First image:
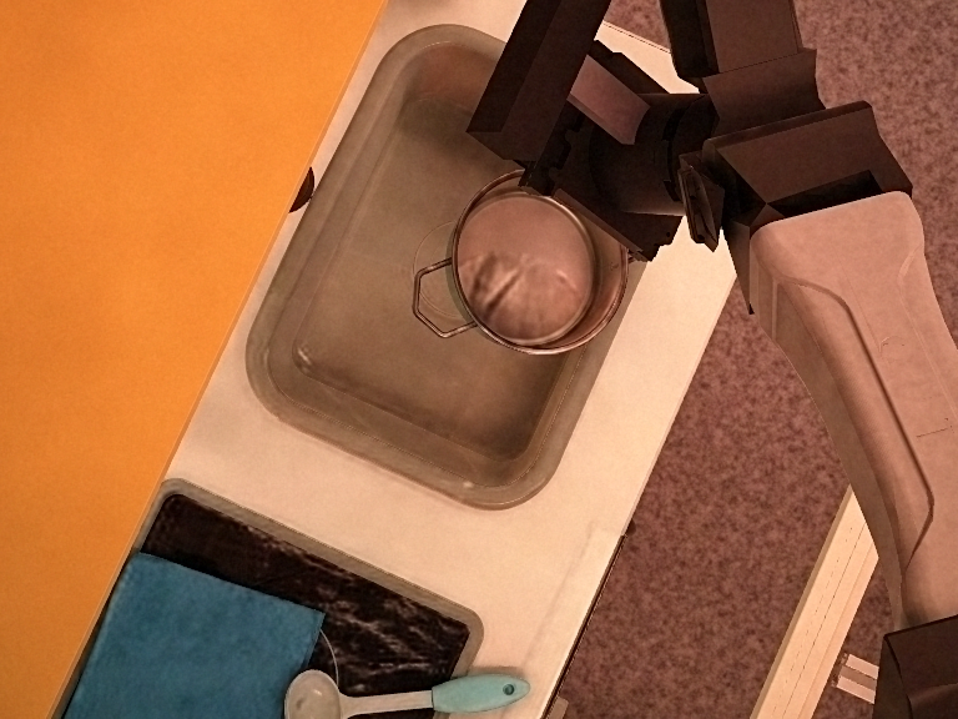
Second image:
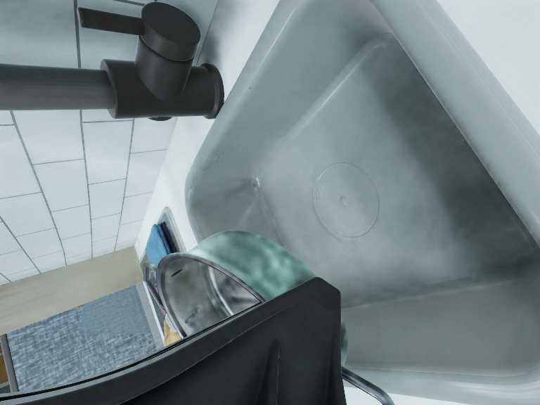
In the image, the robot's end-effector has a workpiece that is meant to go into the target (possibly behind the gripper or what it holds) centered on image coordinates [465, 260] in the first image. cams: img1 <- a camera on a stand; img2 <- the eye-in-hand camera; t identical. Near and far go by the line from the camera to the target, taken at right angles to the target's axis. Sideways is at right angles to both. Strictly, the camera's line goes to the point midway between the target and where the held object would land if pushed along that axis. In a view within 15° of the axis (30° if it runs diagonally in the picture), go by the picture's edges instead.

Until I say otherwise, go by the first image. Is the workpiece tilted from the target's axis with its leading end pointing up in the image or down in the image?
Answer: Up

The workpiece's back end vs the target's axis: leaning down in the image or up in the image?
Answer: Down

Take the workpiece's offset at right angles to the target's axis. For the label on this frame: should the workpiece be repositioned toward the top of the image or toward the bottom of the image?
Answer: Top

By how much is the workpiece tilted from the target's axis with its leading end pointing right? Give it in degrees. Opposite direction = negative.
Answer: -17.2
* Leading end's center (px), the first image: (522, 268)
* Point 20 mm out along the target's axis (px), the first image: (465, 253)
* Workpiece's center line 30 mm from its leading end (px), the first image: (541, 261)
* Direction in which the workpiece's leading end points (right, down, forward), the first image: [-0.31, 0.08, 0.95]
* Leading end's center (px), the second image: (267, 300)
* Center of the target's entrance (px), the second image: (272, 235)
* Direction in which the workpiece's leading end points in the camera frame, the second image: [0.57, -0.42, 0.70]
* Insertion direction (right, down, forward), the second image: [0.77, -0.22, 0.60]
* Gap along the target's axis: 23 mm
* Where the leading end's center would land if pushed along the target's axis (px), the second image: (299, 282)
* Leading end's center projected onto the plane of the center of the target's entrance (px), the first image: (521, 275)
